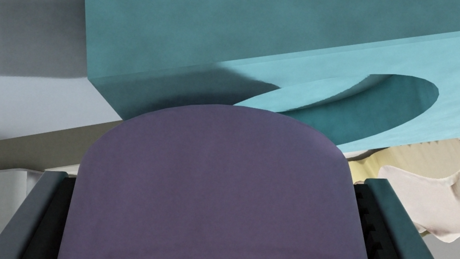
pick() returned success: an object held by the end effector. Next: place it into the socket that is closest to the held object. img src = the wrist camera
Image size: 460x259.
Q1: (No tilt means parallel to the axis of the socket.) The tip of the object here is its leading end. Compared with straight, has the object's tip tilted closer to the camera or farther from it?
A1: Farther from the camera.
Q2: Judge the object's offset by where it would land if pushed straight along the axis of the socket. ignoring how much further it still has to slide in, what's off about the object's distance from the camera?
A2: it's too close
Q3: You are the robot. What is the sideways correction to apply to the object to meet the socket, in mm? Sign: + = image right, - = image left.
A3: +24 mm
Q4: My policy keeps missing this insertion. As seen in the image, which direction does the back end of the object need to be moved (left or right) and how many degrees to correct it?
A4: Right, 5 degrees
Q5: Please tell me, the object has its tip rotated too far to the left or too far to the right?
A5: Too far to the right.
